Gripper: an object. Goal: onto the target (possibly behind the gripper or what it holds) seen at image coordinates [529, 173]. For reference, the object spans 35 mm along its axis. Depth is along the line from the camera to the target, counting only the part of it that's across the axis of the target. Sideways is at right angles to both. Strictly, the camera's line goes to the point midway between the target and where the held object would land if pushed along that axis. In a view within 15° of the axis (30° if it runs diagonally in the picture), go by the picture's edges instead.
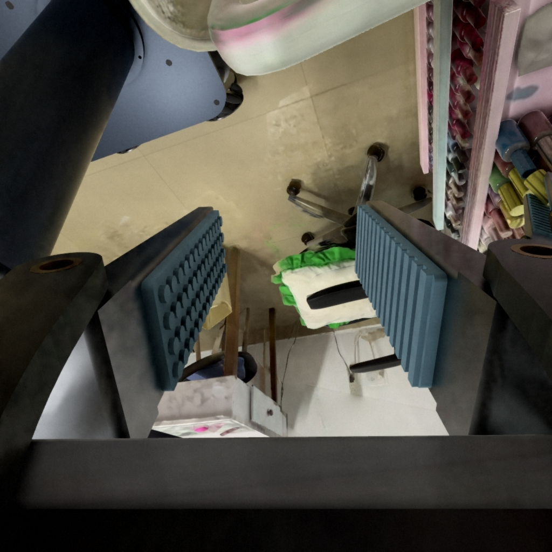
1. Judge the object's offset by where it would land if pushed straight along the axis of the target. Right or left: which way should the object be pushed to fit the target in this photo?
It should be pushed to the left.
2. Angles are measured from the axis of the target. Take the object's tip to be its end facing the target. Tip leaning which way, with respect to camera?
Toward the camera.
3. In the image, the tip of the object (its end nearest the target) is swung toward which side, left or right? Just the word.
left
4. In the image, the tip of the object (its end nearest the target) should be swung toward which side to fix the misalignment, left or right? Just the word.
right
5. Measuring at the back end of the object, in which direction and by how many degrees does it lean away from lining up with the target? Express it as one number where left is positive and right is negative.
-11°
